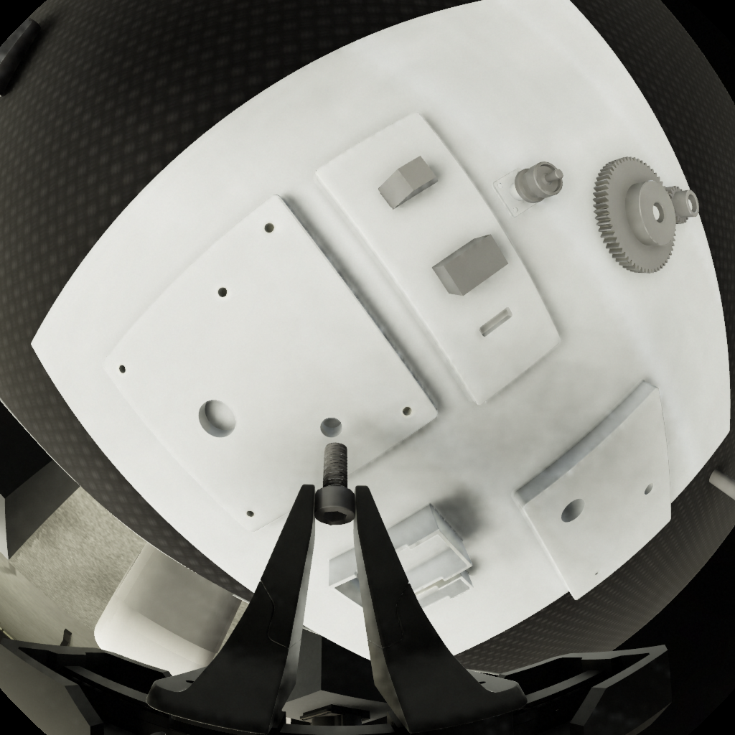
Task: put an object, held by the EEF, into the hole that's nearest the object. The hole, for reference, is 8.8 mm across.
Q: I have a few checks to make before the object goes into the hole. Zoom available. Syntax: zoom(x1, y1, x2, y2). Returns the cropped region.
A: zoom(280, 400, 420, 540)
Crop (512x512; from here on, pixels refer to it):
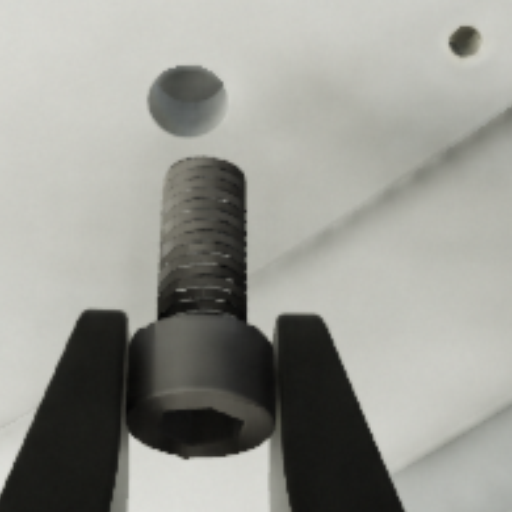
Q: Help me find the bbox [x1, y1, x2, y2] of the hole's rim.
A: [149, 66, 227, 137]
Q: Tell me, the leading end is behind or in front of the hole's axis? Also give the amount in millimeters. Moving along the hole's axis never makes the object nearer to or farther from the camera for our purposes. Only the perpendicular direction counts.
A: 0 mm
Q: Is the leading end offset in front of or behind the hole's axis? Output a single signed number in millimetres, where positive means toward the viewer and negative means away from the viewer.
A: 0
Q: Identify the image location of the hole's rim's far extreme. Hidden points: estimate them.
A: (186, 137)
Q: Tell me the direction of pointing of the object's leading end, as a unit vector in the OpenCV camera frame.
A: [-0.05, -0.60, 0.80]
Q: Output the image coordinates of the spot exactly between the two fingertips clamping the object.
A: (199, 330)
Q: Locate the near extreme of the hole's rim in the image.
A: (190, 65)
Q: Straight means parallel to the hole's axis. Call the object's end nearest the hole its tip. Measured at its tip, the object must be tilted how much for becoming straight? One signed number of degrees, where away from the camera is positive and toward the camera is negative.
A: +22°
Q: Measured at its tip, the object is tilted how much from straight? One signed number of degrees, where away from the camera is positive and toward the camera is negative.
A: -22°
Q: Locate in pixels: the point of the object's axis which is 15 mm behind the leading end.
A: (202, 304)
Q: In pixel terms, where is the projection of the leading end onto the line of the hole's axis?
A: (183, 175)
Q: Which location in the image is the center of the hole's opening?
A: (188, 102)
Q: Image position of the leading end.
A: (204, 179)
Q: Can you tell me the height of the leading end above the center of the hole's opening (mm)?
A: 17
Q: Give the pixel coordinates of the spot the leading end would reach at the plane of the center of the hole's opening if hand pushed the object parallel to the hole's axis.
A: (206, 105)
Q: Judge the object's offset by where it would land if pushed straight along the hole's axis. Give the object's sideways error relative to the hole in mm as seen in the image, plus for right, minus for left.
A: +2 mm
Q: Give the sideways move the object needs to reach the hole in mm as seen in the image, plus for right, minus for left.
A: -2 mm
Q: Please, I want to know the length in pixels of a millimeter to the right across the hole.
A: 8.9
